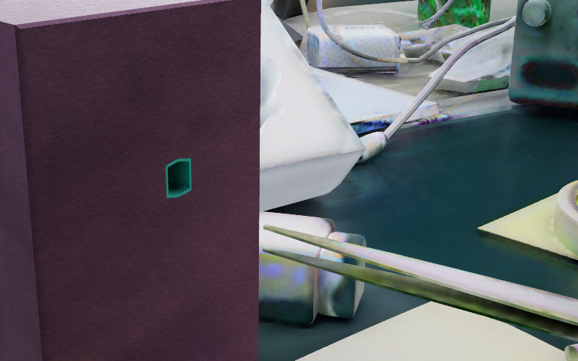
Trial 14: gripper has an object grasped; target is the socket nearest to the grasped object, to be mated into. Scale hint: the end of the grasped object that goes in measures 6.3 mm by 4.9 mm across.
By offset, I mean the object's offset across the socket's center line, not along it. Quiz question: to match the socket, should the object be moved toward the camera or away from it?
Toward it
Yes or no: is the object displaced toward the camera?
No
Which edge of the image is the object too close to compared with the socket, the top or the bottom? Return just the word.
bottom
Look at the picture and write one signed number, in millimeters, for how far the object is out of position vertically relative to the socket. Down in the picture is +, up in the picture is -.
+6 mm
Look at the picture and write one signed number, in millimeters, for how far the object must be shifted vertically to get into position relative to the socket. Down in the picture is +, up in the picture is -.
-6 mm
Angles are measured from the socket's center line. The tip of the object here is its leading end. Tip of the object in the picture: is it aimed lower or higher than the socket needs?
lower
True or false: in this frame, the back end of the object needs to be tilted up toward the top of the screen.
False
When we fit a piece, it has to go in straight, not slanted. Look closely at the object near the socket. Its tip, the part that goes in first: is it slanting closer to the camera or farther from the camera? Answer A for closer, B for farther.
A
